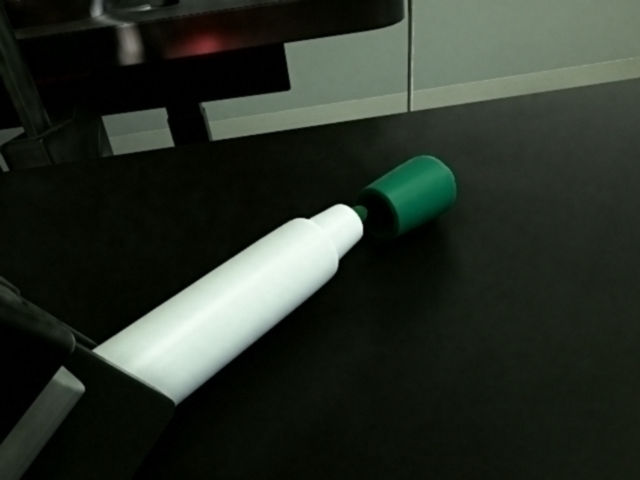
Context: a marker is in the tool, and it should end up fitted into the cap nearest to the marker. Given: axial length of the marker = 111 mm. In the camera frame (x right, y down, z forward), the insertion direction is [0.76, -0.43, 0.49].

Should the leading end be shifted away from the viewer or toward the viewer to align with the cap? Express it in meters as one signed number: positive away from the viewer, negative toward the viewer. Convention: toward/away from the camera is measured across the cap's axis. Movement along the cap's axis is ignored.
-0.0007

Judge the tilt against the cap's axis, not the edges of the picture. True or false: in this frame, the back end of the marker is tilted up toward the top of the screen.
False

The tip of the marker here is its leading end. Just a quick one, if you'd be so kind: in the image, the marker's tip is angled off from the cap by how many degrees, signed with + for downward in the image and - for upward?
-6°

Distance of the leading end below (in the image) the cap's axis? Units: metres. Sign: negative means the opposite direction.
-0.0027

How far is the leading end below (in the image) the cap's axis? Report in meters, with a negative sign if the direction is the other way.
-0.0027

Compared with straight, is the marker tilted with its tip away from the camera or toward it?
It's tilted with its tip away from the camera.

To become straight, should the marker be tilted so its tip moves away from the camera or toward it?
It should be tilted so its tip moves toward the camera.

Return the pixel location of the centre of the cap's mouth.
(376, 215)

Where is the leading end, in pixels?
(363, 210)

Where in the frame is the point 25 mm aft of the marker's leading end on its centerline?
(301, 256)

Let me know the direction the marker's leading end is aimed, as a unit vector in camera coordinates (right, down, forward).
[0.65, -0.47, 0.60]

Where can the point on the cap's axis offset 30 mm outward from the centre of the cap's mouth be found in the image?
(288, 264)

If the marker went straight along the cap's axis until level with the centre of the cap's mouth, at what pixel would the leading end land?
(369, 207)

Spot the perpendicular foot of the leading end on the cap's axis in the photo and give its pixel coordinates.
(369, 219)
